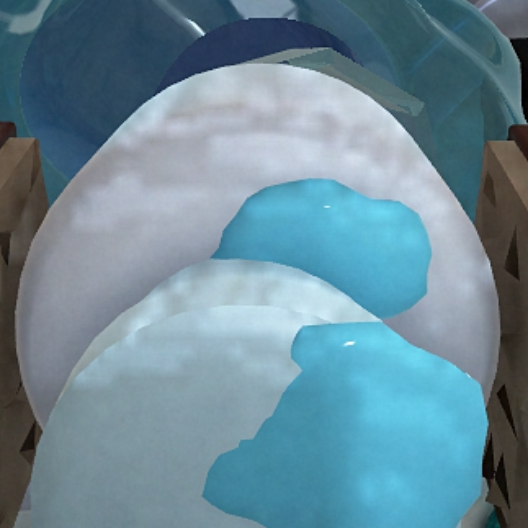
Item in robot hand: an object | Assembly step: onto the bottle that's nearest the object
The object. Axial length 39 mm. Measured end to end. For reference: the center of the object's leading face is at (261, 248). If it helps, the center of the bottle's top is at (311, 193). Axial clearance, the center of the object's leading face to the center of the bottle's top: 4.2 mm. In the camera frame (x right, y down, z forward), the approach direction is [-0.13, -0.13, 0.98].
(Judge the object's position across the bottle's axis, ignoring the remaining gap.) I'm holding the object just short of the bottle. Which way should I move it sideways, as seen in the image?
Right.
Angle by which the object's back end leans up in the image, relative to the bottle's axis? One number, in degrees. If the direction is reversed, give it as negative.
-5
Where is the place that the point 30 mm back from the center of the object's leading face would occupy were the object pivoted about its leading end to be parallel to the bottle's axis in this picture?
(339, 365)
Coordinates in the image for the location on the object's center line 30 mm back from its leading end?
(252, 414)
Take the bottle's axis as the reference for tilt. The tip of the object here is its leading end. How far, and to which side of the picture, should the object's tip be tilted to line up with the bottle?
9° to the left
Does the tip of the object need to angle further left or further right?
Further left
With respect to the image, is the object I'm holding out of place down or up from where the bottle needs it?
down
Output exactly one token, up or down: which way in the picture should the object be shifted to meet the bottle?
up
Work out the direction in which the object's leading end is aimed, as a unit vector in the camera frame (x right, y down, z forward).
[0.02, -0.21, 0.98]
